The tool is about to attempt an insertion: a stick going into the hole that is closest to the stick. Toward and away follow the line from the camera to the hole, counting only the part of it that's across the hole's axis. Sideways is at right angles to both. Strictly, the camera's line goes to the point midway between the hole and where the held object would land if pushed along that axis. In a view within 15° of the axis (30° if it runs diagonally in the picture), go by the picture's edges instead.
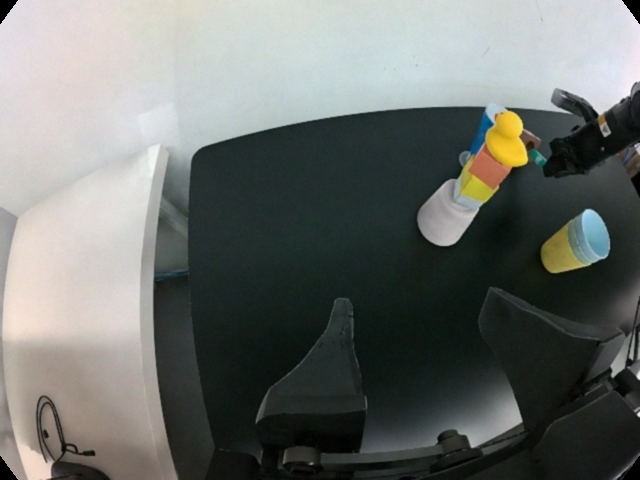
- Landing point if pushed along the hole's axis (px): x=531, y=152
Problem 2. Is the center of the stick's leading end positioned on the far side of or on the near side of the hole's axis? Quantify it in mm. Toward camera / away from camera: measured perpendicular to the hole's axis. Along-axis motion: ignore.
Unclear from this view: probably between 8.0 mm to the far side and 20.0 mm to the far side. A closer look or another angle would help.
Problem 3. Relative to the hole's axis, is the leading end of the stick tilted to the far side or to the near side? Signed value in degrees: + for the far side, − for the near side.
-3
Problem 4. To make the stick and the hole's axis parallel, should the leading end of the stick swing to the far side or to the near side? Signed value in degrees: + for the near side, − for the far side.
-3
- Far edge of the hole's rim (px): x=533, y=148
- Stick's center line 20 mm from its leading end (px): x=537, y=157
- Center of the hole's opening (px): x=530, y=146
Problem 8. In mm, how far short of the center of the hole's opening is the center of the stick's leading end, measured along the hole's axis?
Unclear at this size: probably 0 to 20 mm. A closer look would help.
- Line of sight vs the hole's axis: 43 deg
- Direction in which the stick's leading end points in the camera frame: [0.02, -0.72, 0.69]
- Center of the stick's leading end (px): x=531, y=152
